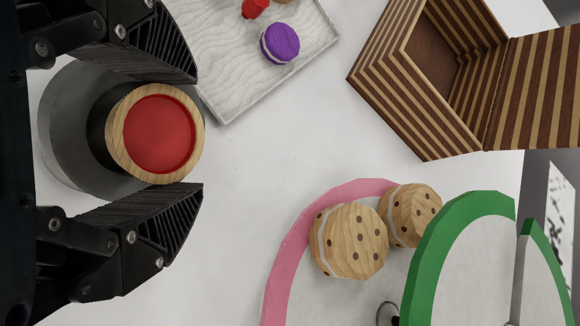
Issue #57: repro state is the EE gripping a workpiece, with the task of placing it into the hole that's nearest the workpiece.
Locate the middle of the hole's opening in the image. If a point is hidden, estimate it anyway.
x=139, y=130

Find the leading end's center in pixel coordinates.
x=146, y=134

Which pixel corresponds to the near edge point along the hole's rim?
x=89, y=112

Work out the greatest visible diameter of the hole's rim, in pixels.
98 px

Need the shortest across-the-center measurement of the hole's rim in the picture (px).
95 px

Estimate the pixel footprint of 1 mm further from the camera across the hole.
1.8

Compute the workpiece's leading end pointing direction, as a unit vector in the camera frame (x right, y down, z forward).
[-0.77, -0.05, 0.64]

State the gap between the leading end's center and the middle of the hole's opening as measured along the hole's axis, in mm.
9.6 mm

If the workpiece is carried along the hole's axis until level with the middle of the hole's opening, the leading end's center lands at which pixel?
x=139, y=131

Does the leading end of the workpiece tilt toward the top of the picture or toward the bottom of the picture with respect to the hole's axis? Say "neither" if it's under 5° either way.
down

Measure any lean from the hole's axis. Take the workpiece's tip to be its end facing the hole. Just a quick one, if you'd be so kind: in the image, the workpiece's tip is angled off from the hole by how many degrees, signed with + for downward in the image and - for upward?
+10.5°

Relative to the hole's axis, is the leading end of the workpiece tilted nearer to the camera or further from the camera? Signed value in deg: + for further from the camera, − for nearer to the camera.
-2.0

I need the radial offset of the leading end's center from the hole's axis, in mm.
0.9 mm
